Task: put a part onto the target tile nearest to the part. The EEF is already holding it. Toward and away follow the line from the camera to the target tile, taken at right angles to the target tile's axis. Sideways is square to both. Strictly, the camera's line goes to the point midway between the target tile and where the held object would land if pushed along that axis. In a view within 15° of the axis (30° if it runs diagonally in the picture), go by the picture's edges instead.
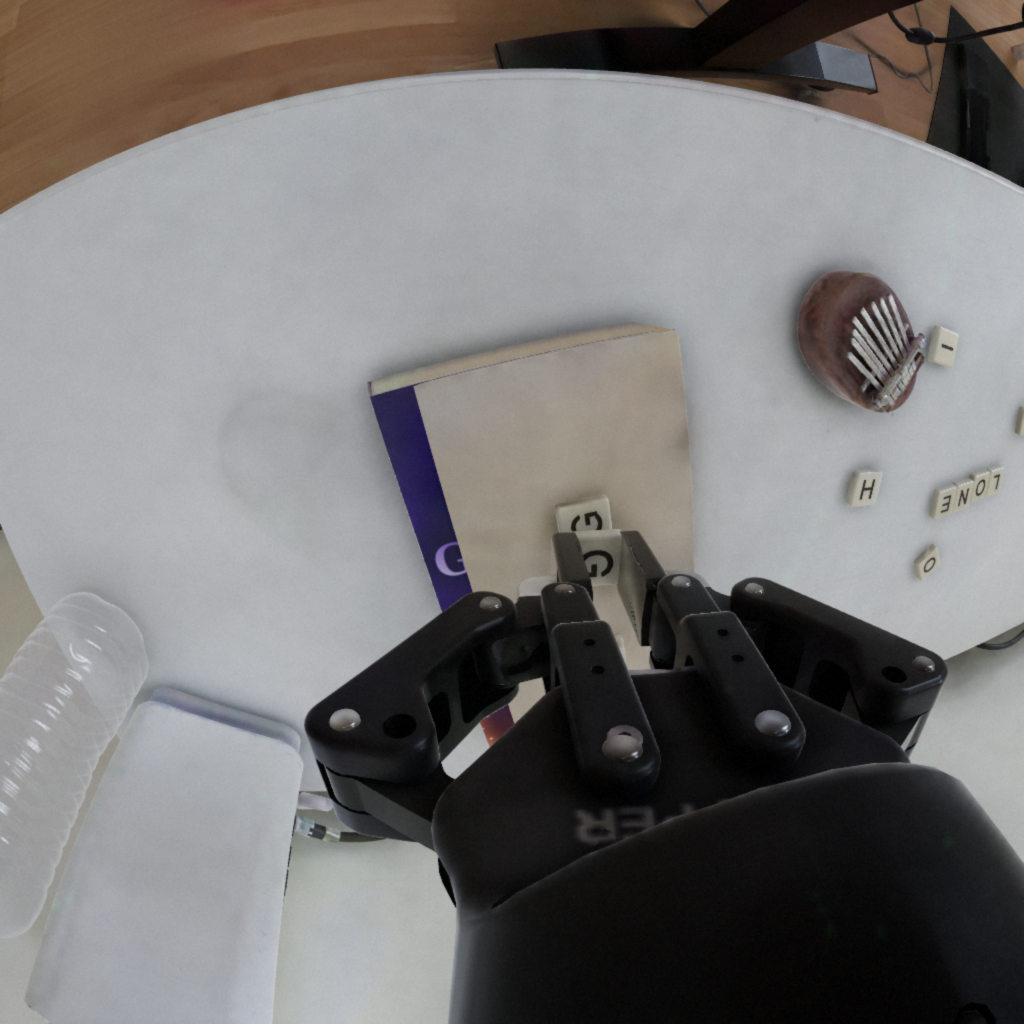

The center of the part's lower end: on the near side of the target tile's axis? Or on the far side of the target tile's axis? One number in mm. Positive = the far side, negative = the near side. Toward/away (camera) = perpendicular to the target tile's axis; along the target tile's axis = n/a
2.1
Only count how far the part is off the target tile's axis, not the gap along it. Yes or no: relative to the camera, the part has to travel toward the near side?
Yes
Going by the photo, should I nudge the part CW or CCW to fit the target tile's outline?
Nudge it 8° CCW.
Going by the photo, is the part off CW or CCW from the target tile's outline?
It's off 8° CW.
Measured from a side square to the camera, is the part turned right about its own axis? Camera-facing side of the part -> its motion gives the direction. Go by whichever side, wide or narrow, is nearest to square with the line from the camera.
yes
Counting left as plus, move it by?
-2.1 mm
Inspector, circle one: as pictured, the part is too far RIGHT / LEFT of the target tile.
Left
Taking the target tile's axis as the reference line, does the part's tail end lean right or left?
left
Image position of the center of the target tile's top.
[586, 527]
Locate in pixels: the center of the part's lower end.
[593, 554]
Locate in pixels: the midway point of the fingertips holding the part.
[594, 560]
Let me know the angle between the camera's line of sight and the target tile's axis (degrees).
31°
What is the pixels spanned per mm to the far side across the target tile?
2.4
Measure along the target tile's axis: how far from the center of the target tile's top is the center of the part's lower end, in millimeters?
14.7 mm
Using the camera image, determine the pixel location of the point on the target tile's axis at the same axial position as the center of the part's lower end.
[596, 547]
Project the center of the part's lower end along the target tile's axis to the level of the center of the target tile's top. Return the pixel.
[583, 534]
